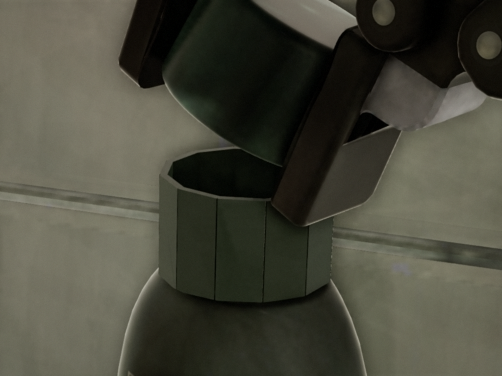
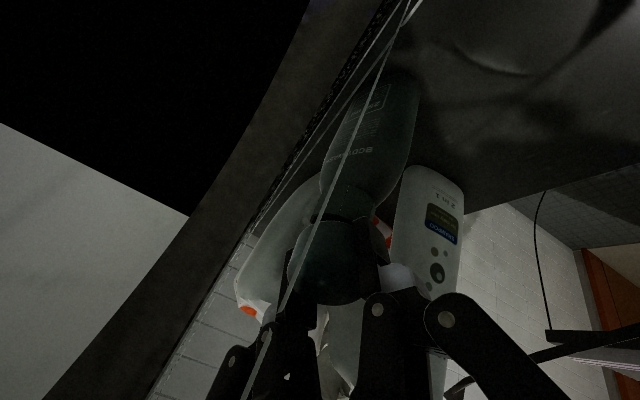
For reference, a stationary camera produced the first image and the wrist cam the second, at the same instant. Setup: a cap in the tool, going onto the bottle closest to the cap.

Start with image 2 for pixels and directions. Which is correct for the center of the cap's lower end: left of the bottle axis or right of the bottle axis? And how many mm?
Left, 0.1 mm
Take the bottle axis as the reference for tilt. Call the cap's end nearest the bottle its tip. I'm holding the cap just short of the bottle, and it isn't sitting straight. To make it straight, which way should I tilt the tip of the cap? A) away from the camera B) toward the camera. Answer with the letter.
B
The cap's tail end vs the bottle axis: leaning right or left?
Right
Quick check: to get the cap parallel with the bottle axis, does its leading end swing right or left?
Right
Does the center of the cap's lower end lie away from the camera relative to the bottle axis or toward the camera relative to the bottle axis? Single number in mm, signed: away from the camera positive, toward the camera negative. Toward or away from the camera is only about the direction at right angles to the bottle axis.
0.3
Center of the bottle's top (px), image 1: (248, 171)
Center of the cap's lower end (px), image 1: (248, 120)
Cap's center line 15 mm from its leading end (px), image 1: (287, 51)
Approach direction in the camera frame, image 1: [-0.02, 0.95, 0.31]
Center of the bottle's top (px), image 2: (337, 230)
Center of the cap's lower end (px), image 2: (331, 246)
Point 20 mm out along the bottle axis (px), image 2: (325, 264)
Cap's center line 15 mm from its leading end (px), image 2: (327, 268)
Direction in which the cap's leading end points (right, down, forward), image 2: [0.17, -0.52, 0.84]
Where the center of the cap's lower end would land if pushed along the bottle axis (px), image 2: (337, 230)
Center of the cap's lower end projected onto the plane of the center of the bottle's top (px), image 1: (247, 171)
